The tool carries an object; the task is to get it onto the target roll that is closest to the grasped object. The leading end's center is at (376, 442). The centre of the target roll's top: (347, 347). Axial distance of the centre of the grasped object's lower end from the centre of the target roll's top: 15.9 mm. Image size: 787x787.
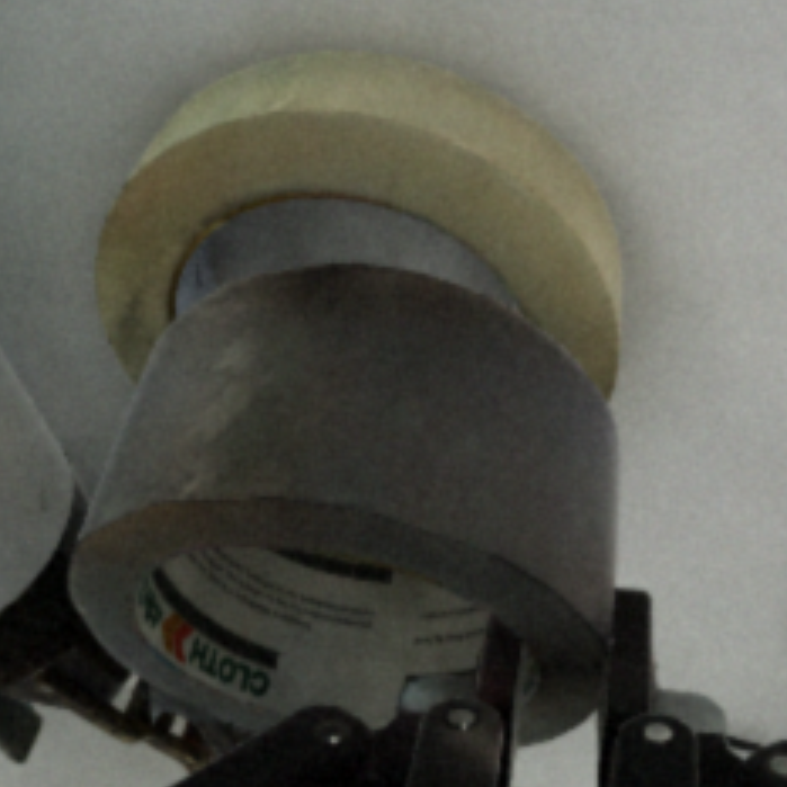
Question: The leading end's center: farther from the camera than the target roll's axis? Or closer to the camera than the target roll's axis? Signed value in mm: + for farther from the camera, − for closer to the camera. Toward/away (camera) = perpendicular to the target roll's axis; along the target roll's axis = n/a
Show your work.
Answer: Leading end at (376, 442), target roll at (347, 347)
Gap along the axis ≈ 15.9 mm
Pushed straight on, it lands at (390, 388)
Its miss has a component of 27.4 px farther from the camera
Scale that way ≈ 3.17 px/mm
Offset = 27.4 / 3.17 = 8.6 mm
Final answer: +8.6
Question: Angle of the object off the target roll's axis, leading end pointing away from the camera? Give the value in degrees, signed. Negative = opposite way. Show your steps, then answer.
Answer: If it were straight, the object would be seen about 50° from end-on
It's seen about 53° from end-on
Its back end leans 53 - 50 = 3° farther from the camera, so its leading end points closer to the camera
Final answer: -3
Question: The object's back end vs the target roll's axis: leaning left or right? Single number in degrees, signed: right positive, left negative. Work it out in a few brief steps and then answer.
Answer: Leading end at (376, 442)
50 mm back along its center line: (332, 654)
If it were straight, that would be at (324, 645)
The difference has a component of 10.0 px right
At about 5.48 px/mm, that's 10.0 / 5.48 = 1.8 mm
Its back end leans asin(1.8 / 50) = 2° that way, so its leading end points left
Final answer: +2
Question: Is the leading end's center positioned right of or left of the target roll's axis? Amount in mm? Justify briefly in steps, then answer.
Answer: Leading end at (376, 442), target roll at (347, 347)
Gap along the axis ≈ 15.9 mm
Pushed straight on, it lands at (390, 388)
Its miss has a component of 53.2 px right
Scale that way ≈ 4.6 px/mm
Offset = 53.2 / 4.6 = 11.6 mm
Final answer: Right, 11.6 mm
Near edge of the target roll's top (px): (407, 124)
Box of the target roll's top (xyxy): [92, 109, 619, 516]
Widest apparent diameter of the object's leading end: 484 px
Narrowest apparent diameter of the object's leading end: 297 px
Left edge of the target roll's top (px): (91, 272)
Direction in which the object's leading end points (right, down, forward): [0.12, -0.72, 0.68]
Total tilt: 4°
